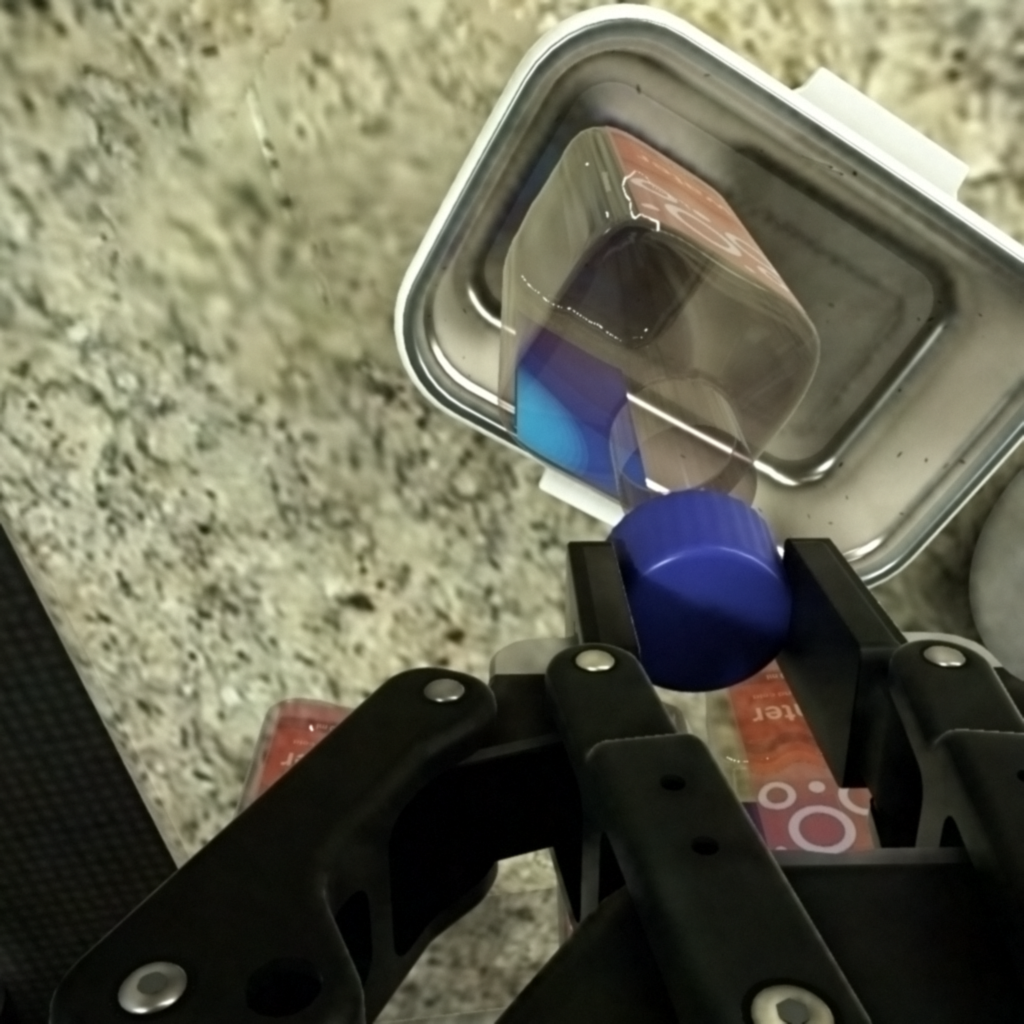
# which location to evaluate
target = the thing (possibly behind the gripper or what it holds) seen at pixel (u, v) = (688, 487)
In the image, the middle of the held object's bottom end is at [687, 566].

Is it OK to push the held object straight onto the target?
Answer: No. Swing the held object's tail end 2 degrees towards the camera, pivoting on its leading end. Shift the held object 4 mm right and 5 mm towards the camera. Then slide it straight on.
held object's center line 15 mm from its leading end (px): [700, 619]
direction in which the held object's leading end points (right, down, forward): [-0.01, -0.52, 0.85]
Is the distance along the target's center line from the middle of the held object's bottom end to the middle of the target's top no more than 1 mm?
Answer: no
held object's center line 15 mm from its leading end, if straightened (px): [700, 617]
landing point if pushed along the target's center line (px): [674, 516]
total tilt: 2 degrees
